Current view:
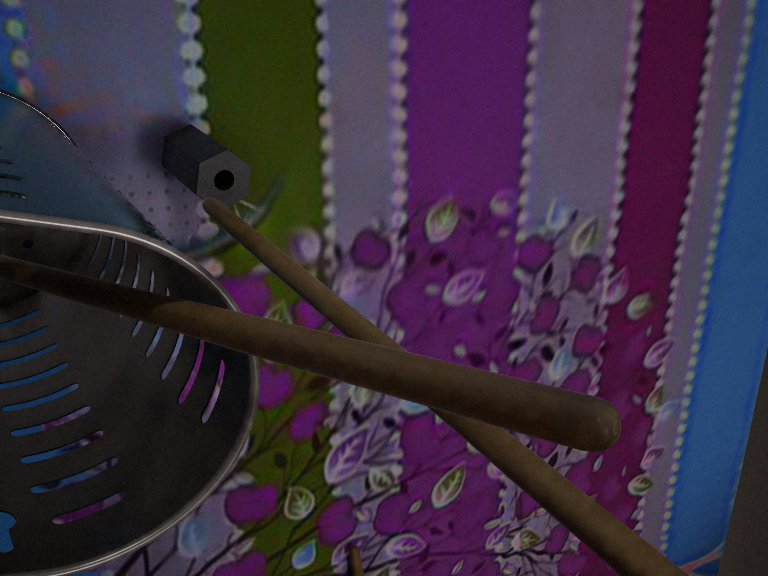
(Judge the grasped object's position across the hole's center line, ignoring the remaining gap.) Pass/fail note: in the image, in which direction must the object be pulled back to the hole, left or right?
Right
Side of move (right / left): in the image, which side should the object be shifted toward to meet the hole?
Right
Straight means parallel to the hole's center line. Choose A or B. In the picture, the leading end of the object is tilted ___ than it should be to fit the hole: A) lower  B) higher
B
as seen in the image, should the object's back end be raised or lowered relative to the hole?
it should be raised.
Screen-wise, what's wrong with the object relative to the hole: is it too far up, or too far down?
It's too far down on the screen.
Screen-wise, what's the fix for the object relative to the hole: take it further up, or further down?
Take it further up on the screen.
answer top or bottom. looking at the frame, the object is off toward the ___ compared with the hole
bottom
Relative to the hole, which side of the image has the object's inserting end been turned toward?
Left
